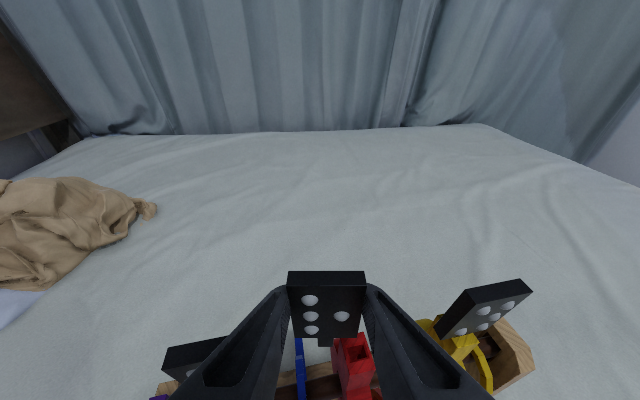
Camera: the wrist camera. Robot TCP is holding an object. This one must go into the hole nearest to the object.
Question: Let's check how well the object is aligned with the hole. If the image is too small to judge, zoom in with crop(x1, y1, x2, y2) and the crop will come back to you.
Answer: crop(240, 250, 390, 400)
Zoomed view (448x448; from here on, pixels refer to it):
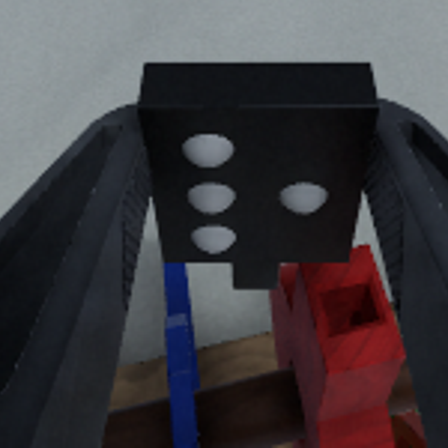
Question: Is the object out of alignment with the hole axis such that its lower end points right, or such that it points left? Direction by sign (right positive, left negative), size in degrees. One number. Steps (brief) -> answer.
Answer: Lower end at [255, 280]
50 mm back along its center line: [257, 115]
If it were straight, that would be at [261, 117]
The difference has a component of 4.1 px left
At about 7.52 px/mm, that's 4.1 / 7.52 = 0.5 mm
Its rear end leans asin(0.5 / 50) = 1° that way, so its lower end points right
So: 1
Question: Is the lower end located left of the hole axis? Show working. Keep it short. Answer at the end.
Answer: Lower end at [255, 280], hole at [349, 304]
Gap along the axis ≈ 3.1 mm
Pushed straight in, it lands at [254, 287]
Its miss has a component of 96.9 px left
Scale that way ≈ 5.73 px/mm
Offset = 96.9 / 5.73 = 16.9 mm
So: yes
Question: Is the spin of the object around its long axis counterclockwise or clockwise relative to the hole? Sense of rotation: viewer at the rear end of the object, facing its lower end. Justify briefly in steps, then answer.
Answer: Across its lower end, its midline runs from [235, 280] to [274, 280]
Matched to the hole, that would run from [235, 284] to [274, 276]
So it's rolled about 11° clockwise
So: clockwise
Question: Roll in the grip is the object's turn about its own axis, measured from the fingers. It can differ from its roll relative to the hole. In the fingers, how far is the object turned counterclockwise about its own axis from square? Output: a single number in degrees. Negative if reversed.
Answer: 0
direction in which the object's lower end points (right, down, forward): [0.01, 0.82, 0.57]
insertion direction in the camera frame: [0.00, 0.82, 0.58]
